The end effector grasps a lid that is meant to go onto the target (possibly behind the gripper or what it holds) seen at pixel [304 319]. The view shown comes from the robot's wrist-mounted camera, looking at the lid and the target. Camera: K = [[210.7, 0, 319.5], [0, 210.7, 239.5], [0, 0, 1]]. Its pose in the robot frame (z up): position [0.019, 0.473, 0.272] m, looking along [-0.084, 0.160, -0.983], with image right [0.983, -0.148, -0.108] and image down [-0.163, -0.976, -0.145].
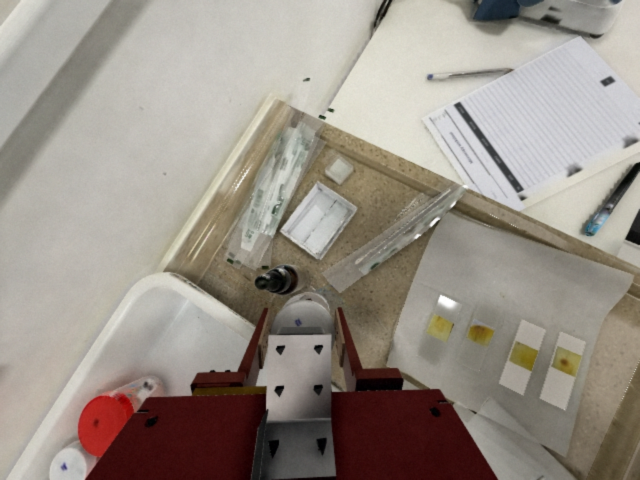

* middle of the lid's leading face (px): x=303, y=331
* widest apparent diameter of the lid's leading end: 67 px
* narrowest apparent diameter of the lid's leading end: 63 px
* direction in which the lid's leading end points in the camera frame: [-0.06, 0.12, 0.99]
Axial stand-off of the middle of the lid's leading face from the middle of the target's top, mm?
Unclear from this far: probably 23 to 47 mm. A closer look would settle it.
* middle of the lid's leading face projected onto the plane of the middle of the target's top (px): x=308, y=323
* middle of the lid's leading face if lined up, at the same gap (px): x=297, y=327
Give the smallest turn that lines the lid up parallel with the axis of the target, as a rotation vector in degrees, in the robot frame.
[-3, -10, 0]
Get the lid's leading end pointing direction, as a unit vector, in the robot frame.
[-0.17, 0.05, -0.99]
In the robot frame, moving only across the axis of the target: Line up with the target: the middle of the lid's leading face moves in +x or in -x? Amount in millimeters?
-x, 4 mm
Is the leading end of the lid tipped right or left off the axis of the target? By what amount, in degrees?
left, 10°
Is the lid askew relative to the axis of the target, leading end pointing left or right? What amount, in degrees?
left, 10°
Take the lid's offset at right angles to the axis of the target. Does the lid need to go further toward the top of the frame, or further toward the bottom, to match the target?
Further toward the top
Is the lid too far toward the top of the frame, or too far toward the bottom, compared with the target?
Too far toward the bottom
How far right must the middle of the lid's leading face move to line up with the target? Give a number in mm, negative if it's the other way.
-5
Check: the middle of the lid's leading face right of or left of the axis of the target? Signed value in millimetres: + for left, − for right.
-5
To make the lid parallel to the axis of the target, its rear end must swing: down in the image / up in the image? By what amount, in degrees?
up, 1°
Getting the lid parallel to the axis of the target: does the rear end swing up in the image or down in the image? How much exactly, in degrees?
up, 1°
